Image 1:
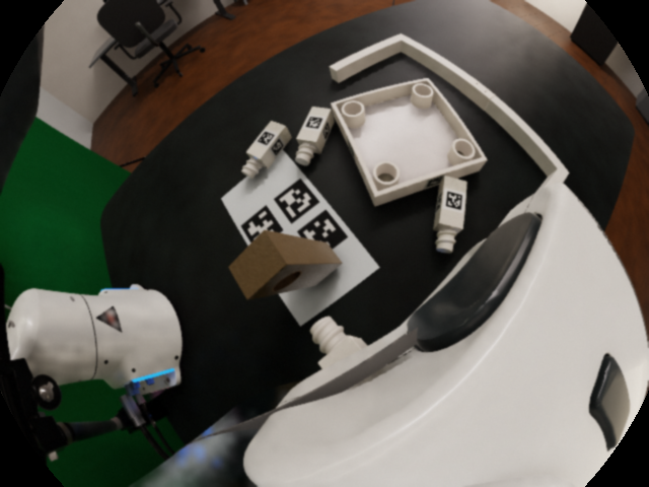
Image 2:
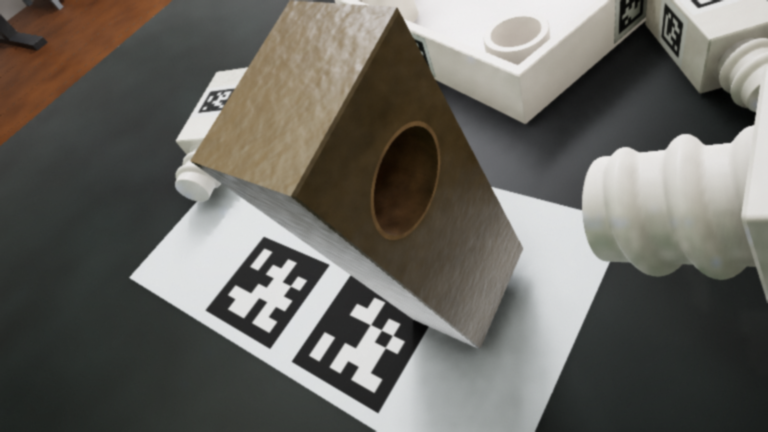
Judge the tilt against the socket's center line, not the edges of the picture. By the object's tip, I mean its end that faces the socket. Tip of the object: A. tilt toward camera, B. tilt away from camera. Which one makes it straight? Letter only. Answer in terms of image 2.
A
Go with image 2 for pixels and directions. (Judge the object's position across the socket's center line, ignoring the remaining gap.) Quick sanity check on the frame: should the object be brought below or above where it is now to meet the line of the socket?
Below
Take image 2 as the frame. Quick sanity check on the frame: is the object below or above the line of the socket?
Above
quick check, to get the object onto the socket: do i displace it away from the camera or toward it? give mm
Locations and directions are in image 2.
away from the camera, 2 mm
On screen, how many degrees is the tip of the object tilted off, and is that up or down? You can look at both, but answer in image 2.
16°, down
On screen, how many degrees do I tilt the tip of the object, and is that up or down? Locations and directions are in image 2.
16°, up
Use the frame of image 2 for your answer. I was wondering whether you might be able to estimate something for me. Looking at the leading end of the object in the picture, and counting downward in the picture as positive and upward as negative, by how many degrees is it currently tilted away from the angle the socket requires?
+16°
